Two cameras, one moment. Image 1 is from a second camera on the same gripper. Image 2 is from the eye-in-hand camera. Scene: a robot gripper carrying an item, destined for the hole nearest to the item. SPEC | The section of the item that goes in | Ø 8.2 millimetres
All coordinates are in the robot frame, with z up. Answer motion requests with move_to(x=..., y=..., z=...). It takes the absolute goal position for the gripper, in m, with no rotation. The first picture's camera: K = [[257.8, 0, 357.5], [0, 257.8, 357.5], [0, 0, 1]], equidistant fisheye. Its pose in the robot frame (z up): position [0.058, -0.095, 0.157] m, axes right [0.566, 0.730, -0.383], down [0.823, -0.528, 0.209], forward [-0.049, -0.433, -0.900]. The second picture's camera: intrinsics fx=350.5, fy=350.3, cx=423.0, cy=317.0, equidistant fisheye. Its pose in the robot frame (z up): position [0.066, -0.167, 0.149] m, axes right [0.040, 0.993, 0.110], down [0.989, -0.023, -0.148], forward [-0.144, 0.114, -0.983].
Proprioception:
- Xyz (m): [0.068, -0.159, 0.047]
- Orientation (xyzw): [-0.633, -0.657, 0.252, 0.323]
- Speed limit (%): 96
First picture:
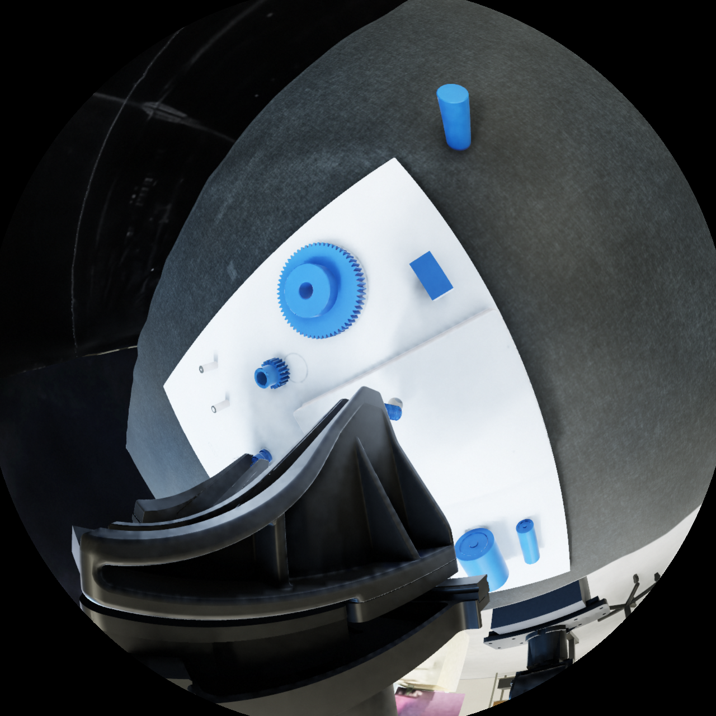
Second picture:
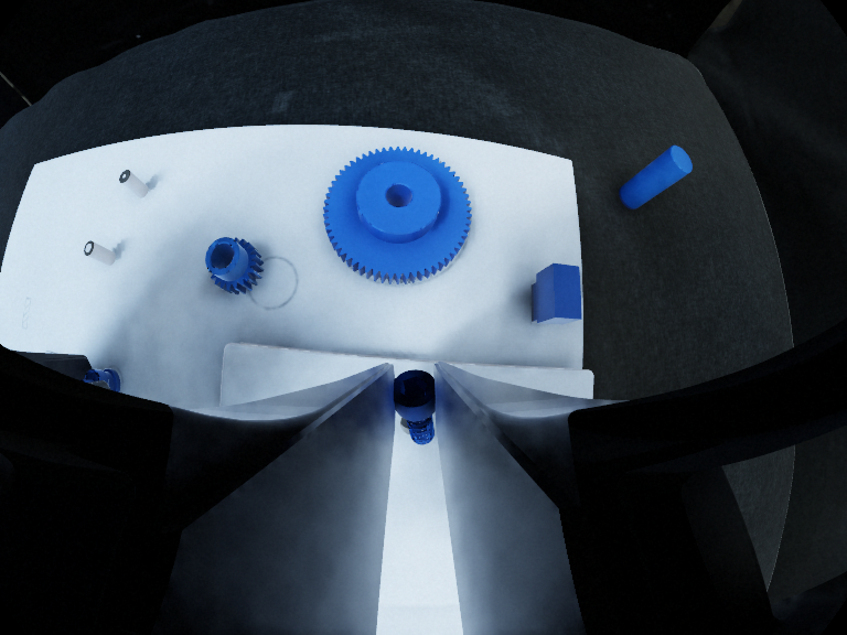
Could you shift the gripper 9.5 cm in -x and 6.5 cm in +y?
move_to(x=-0.027, y=-0.094, z=0.047)

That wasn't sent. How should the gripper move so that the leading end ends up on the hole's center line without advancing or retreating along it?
move_to(x=0.066, y=-0.161, z=0.047)
